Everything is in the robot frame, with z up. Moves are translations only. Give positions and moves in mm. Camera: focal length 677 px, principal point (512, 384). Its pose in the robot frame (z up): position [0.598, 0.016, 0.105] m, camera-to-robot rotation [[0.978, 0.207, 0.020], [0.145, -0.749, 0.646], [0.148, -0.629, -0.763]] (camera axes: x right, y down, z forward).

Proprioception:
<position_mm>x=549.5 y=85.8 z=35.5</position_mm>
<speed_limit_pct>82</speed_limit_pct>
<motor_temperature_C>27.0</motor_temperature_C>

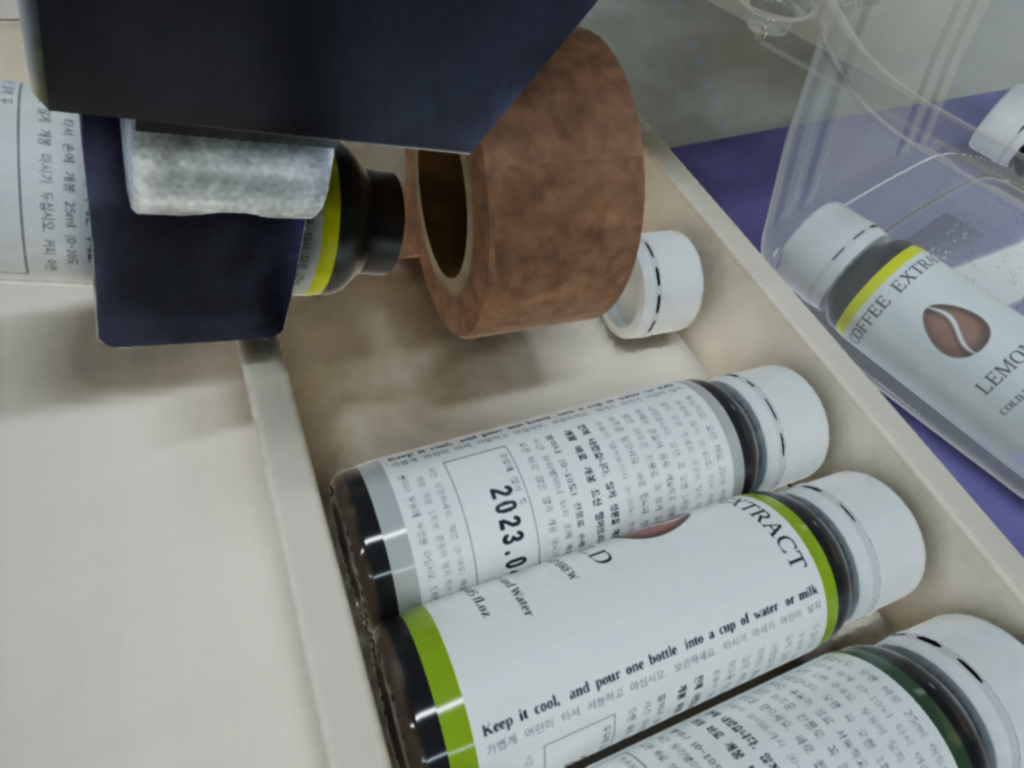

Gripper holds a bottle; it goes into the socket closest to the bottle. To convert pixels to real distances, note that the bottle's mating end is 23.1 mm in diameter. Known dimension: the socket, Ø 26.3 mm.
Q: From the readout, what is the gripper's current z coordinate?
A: 35.5

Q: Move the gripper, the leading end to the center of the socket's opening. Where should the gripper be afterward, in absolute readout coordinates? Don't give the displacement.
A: x=557.3 y=89.2 z=40.7
